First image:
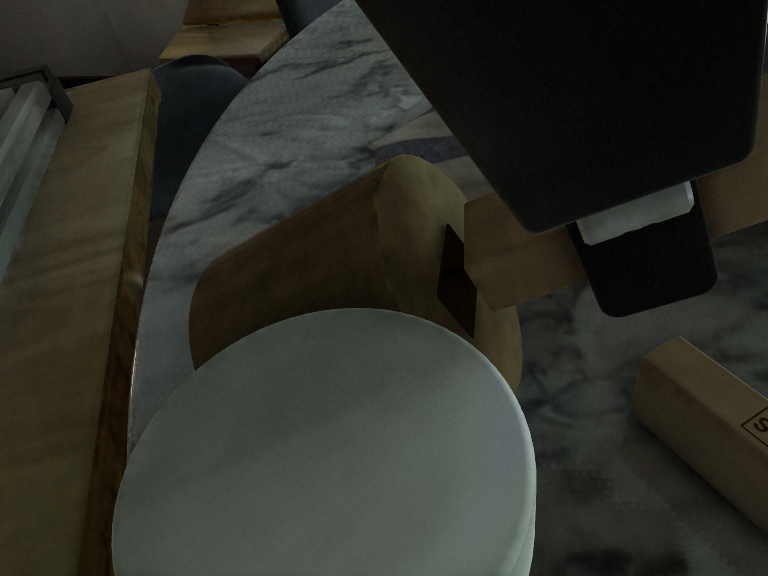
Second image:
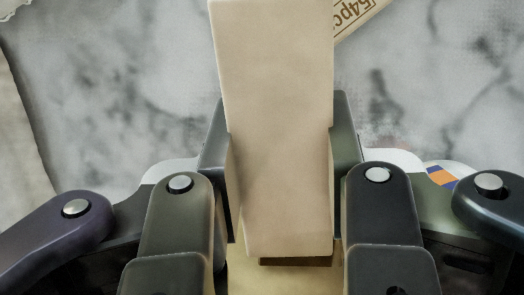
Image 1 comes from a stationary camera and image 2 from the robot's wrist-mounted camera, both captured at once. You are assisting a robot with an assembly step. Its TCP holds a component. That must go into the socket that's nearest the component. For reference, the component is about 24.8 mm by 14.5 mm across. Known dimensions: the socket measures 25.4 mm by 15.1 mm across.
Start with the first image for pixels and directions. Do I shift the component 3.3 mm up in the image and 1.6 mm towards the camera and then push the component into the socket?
Not yet. That move goes the wrong way. Tilt the component's tail end 7° towards the camera, pivoting on its leading end. Move the component 3.3 mm down in the image and 1.6 mm towards the camera. Then slide it straight in.
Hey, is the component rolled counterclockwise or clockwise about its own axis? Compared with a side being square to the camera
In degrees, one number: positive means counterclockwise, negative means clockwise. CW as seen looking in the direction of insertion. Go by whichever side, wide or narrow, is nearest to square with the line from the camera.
35
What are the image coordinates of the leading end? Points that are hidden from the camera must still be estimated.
(476,256)
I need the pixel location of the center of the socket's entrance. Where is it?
(459,278)
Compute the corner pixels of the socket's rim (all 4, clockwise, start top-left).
(447,221), (479,263), (473,340), (436,297)
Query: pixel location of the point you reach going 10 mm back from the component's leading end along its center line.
(518,240)
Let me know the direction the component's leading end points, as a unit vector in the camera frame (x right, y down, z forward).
[-0.85, 0.33, 0.41]
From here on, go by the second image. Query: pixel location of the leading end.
(289,239)
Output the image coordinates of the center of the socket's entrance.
(299,245)
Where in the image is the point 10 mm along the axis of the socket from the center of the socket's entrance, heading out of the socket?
(300,224)
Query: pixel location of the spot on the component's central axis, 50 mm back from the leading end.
(278,92)
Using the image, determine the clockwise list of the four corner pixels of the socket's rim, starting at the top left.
(259,226), (337,227), (342,267), (257,265)
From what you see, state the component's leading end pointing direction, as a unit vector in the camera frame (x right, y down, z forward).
[0.09, 0.82, 0.57]
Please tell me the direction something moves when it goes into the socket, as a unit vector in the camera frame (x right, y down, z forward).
[0.01, 0.77, 0.64]
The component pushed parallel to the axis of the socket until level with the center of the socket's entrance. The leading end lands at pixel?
(288,250)
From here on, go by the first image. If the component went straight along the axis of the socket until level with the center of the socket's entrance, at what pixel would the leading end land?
(456,264)
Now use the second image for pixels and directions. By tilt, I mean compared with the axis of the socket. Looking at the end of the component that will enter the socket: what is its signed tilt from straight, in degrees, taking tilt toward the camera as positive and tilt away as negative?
5°
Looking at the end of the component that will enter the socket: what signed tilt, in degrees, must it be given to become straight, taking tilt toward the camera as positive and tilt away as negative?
-5°
